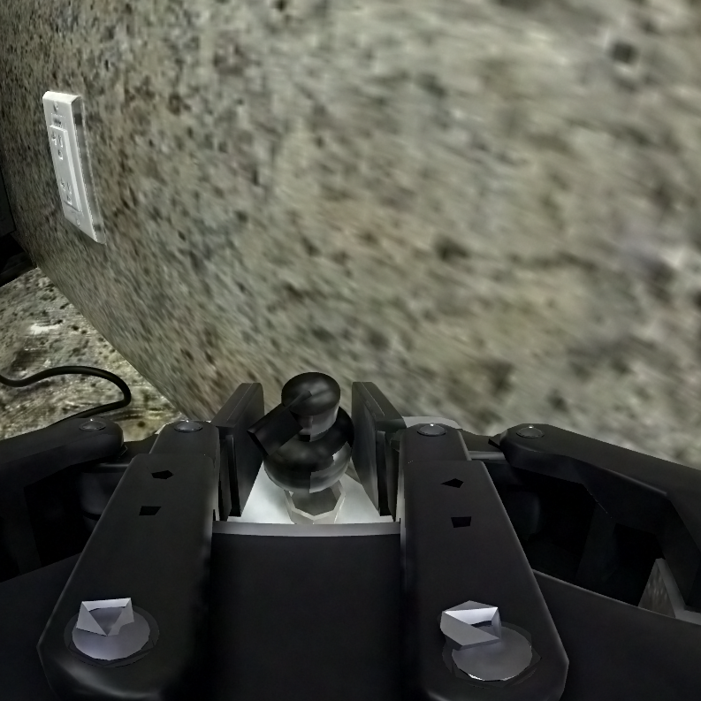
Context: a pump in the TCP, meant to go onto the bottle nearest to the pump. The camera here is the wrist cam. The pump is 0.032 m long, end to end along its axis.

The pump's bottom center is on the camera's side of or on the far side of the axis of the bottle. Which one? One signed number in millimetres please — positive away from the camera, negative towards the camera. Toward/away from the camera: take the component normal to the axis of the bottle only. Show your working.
Bottom at [306, 457], bottle at [314, 492]
Gap along the axis ≈ 19.1 mm
Pushed straight on, it lands at [303, 486]
Its miss has a component of 4.3 px away from the camera
Scale that way ≈ 2.69 px/mm
Offset = 4.3 / 2.69 = 1.6 mm
Final answer: 1.6

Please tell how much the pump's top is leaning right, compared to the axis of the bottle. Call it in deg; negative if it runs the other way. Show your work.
Bottom at [306, 457]
30 mm back along its center line: [310, 393]
If it were straight, that would be at [313, 392]
The difference has a component of 2.3 px left
At about 4.23 px/mm, that's 2.3 / 4.23 = 0.5 mm
Its top leans asin(0.5 / 30) = 1° that way, so its bottom points right
Final answer: -1

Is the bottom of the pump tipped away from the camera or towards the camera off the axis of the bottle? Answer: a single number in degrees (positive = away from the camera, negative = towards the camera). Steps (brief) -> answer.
If it were straight, the pump would be seen about 31° from end-on
It's seen about 31° from end-on
Its top leans 31 - 31 = 0°
Final answer: 0

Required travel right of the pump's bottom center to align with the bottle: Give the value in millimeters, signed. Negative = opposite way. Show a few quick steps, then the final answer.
Bottom at [306, 457], bottle at [314, 492]
Gap along the axis ≈ 19.1 mm
Pushed straight on, it lands at [303, 486]
Its miss has a component of 11.8 px left
Scale that way ≈ 3.1 px/mm
Offset = 11.8 / 3.1 = 3.8 mm
Final answer: 3.8

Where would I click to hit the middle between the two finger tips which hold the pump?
[307, 424]

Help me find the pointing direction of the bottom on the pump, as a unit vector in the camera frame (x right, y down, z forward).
[-0.07, 0.77, 0.64]
